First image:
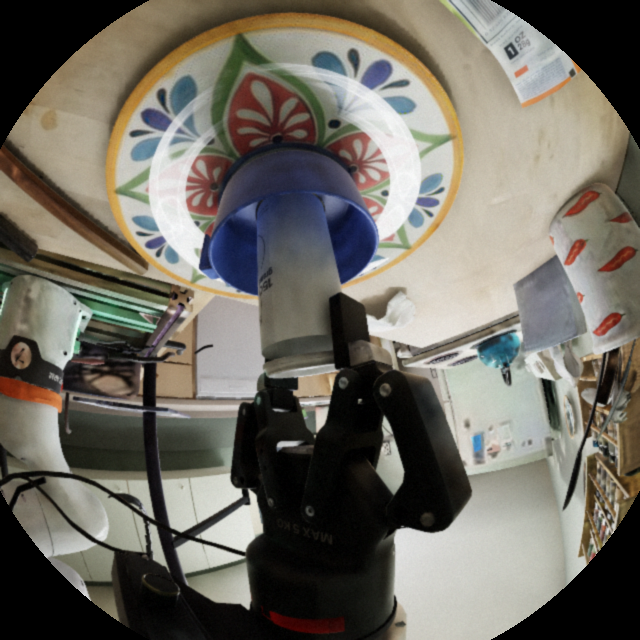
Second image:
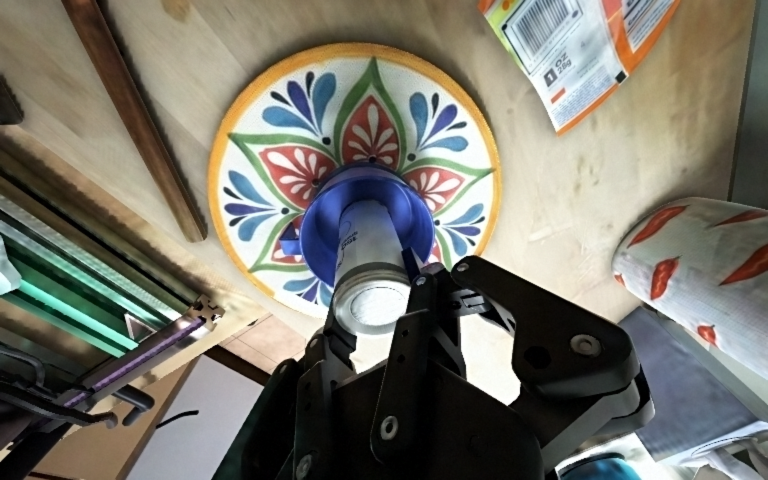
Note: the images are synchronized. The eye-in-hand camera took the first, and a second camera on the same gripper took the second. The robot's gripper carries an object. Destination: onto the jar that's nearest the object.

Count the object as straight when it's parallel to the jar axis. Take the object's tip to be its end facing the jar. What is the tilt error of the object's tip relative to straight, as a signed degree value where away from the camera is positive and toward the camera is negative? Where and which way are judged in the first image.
-5°
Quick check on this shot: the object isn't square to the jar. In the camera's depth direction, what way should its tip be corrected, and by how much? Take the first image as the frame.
Away from the camera, 5°
